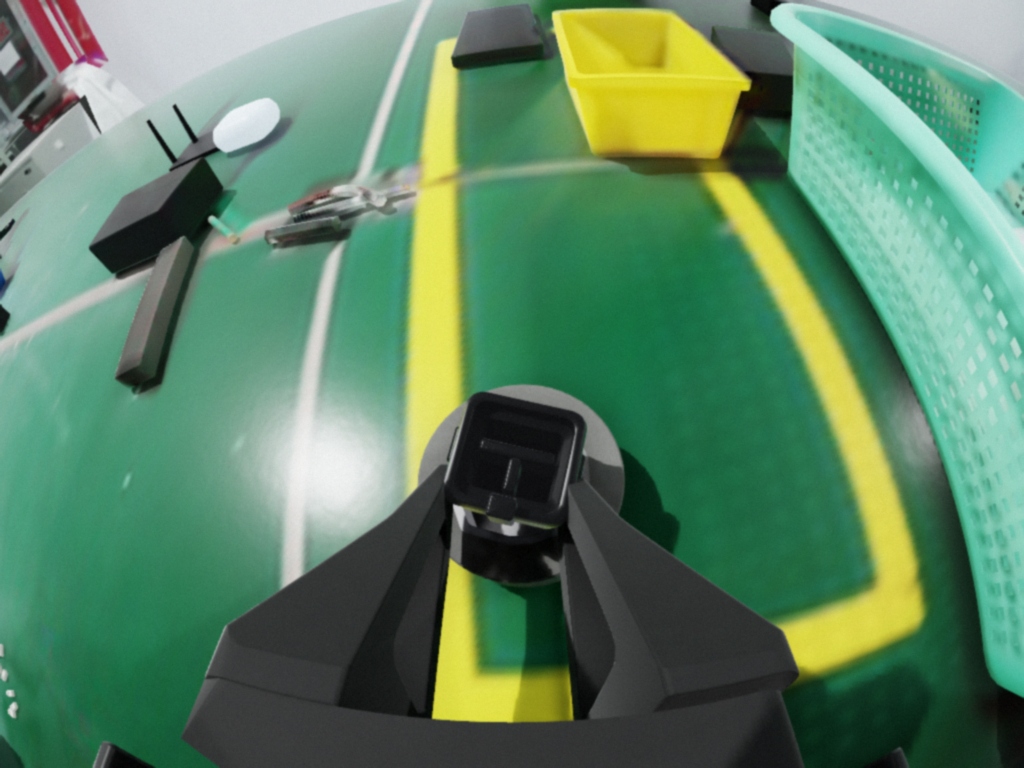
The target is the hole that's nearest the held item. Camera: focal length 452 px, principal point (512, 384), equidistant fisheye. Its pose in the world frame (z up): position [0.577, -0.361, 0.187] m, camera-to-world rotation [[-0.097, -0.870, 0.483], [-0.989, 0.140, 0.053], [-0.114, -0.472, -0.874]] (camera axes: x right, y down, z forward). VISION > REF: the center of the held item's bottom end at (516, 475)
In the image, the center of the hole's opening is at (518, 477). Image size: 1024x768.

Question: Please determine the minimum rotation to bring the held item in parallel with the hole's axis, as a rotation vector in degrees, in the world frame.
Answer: [-5, 6, 0]

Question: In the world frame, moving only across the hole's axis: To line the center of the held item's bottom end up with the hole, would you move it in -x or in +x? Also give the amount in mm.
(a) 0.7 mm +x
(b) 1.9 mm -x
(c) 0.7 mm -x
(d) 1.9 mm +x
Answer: a

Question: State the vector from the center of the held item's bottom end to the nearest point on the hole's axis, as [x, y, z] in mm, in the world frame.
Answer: [0.7, -0.2, 0.0]

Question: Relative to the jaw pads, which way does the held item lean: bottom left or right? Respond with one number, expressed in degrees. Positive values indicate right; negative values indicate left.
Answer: 2.5

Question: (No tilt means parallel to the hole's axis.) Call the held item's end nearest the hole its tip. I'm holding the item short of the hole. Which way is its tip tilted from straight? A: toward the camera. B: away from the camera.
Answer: B

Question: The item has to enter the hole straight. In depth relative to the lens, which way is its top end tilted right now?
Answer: Toward the lens

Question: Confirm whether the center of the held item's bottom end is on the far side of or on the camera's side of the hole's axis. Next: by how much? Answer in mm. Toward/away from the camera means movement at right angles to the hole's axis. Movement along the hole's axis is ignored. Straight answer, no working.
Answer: 0.6 mm to the camera's side

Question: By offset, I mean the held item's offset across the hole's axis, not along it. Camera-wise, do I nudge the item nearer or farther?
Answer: farther

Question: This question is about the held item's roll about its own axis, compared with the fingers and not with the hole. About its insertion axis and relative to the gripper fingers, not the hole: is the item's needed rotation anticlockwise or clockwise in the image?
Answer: anticlockwise

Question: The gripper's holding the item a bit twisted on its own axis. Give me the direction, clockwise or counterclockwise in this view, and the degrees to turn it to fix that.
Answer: Counterclockwise, 13.3°

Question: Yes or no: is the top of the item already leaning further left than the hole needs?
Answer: no

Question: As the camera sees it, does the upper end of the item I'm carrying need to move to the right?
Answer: No

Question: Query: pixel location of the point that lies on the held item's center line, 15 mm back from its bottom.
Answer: (516, 463)

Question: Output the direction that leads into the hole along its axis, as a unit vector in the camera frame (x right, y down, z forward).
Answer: [0.11, 0.47, 0.87]

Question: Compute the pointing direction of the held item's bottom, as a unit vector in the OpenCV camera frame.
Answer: [0.02, 0.39, 0.92]

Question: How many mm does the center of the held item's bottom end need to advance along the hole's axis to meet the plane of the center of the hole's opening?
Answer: 3.8 mm

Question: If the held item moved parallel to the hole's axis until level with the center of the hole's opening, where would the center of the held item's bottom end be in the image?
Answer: (518, 479)
